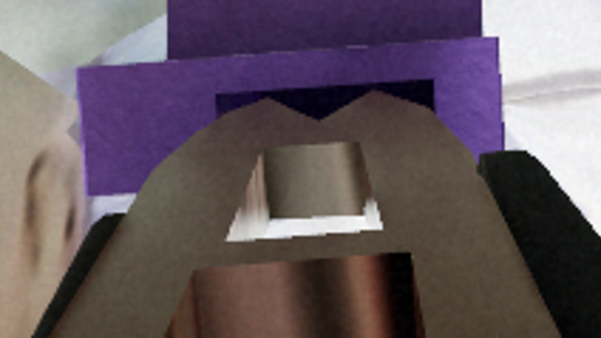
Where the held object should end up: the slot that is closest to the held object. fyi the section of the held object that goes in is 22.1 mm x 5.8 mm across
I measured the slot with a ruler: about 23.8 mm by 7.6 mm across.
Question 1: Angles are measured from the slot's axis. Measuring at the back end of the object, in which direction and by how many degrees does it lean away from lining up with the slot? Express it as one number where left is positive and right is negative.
-5°
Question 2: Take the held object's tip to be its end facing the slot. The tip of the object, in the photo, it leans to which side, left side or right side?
left
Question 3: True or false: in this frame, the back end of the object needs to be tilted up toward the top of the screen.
True
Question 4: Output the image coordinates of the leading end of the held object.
x=321, y=120
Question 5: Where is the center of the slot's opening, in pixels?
x=324, y=121
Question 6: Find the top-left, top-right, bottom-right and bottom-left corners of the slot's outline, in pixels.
x=215, y=93, x=433, y=78, x=437, y=149, x=219, y=162
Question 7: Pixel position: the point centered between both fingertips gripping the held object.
x=313, y=237
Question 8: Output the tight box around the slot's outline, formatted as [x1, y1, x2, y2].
[215, 78, 437, 162]
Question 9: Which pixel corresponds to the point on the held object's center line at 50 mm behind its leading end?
x=312, y=234
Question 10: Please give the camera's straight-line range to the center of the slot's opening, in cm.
12.6 cm
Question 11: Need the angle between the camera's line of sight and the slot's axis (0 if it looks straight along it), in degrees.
6°
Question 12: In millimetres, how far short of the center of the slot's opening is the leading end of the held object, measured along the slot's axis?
Hard to tell when looking along the axis: about 1 to 15 mm. A side view would help.
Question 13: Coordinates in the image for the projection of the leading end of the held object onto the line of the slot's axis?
x=321, y=122
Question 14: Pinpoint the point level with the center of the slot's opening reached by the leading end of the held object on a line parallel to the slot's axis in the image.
x=324, y=119
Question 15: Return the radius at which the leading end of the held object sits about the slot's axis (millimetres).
0 mm
